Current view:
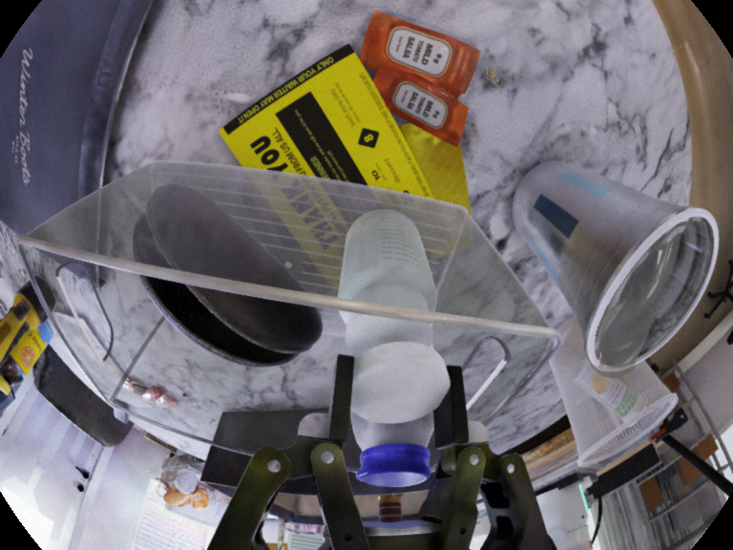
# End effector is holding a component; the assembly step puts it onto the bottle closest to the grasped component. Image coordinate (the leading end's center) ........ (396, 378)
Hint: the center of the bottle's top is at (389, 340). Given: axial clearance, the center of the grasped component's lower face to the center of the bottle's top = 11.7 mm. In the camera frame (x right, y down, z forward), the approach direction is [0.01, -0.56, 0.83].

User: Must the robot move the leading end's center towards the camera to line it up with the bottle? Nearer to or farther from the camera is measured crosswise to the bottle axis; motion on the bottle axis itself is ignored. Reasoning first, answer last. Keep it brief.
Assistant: Leading end at (396, 378), bottle at (389, 340)
Gap along the axis ≈ 11.7 mm
Pushed straight on, it lands at (394, 359)
Its miss has a component of 18.6 px away from the camera
Scale that way ≈ 1.38 px/mm
Offset = 18.6 / 1.38 = 13.5 mm
Answer: Yes
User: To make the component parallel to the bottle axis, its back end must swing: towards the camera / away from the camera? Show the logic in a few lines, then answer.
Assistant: If it were straight, the component would be seen about 54° from end-on
It's seen about 50° from end-on
Its back end leans 54 - 50 = 4° towards the camera, so its leading end points away from the camera
Answer: Away
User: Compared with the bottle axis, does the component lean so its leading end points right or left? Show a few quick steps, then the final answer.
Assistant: Leading end at (396, 378)
10 mm back along its center line: (398, 394)
If it were straight, that would be at (397, 395)
The difference has a component of 1.3 px right
At about 2.27 px/mm, that's 1.3 / 2.27 = 0.6 mm
Its back end leans asin(0.6 / 10) = 3° that way, so its leading end points left
Answer: Left
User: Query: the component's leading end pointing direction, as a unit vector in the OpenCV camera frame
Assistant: [-0.04, -0.48, 0.88]
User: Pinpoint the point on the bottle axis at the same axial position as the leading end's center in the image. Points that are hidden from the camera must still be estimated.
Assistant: (390, 360)
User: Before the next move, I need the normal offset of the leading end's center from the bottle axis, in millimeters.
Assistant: 13.7
